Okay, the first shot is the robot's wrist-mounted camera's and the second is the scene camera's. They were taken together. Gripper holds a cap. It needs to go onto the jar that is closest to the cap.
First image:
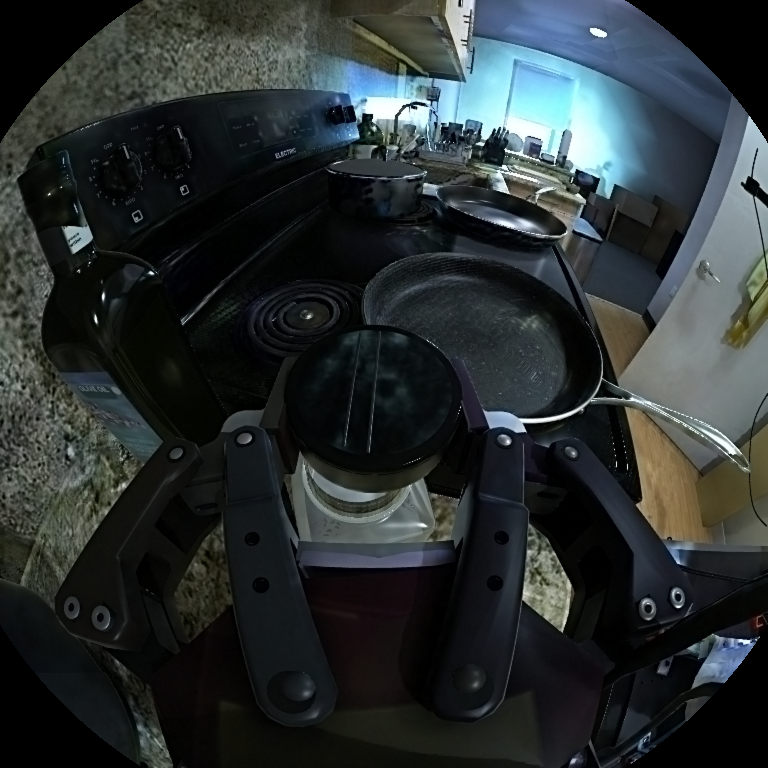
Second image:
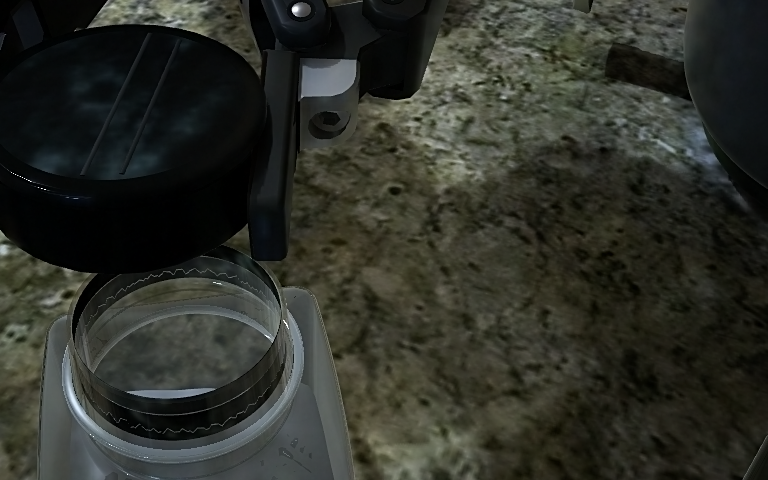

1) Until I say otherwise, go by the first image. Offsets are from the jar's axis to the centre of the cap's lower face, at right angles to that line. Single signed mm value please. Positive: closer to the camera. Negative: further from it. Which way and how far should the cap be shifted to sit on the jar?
-4

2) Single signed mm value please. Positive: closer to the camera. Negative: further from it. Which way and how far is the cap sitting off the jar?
4

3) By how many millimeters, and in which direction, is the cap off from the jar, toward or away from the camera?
4 mm toward the camera

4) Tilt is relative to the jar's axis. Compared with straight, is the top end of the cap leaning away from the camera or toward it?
Toward

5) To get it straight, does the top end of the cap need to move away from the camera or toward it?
Away

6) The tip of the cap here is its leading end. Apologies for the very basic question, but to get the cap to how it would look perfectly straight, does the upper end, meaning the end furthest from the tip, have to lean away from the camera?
Yes

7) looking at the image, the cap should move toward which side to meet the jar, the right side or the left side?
the left side

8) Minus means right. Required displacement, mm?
6 mm

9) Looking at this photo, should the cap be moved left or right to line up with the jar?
It should be moved left.
